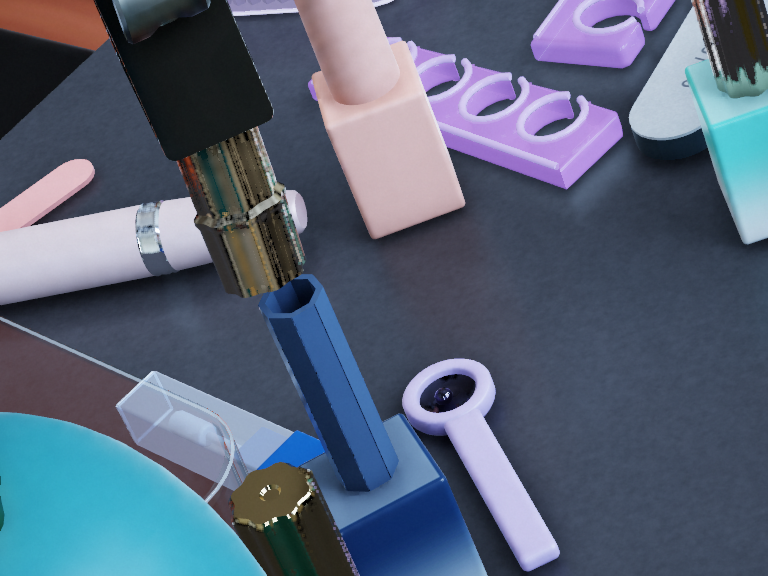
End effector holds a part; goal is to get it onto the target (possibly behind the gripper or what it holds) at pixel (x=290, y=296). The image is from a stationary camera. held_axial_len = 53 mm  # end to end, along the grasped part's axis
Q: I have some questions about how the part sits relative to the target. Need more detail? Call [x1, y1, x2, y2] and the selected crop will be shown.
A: [120, 80, 430, 390]
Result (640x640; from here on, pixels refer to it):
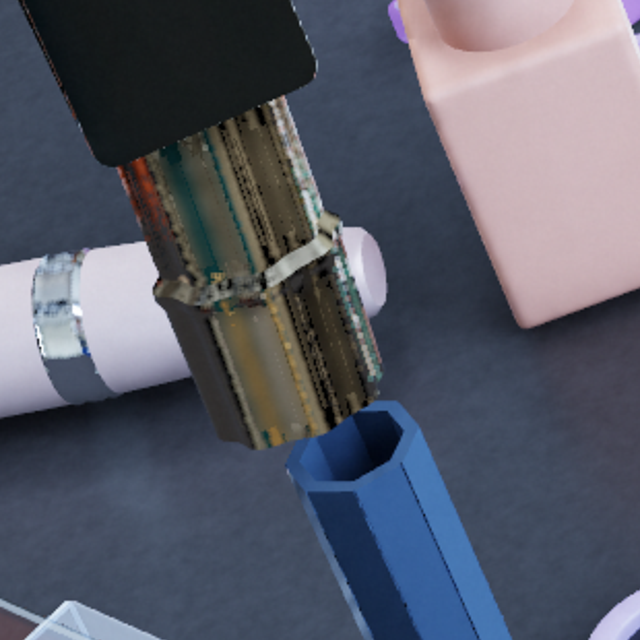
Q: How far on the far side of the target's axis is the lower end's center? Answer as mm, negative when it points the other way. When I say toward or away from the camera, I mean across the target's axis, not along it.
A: -3.5
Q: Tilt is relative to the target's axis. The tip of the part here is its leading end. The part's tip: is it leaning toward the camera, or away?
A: toward
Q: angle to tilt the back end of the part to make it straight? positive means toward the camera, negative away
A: +12°
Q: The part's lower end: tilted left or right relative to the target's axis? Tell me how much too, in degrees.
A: Left, 4°
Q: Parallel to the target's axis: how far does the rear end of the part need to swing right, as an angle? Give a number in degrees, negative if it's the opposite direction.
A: -4
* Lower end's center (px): (301,402)
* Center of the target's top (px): (351,446)
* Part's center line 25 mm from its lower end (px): (214,169)
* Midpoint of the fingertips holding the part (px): (189,74)
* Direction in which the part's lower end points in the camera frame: [0.30, 0.85, 0.42]
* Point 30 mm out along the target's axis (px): (245,208)
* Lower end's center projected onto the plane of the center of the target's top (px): (335,478)
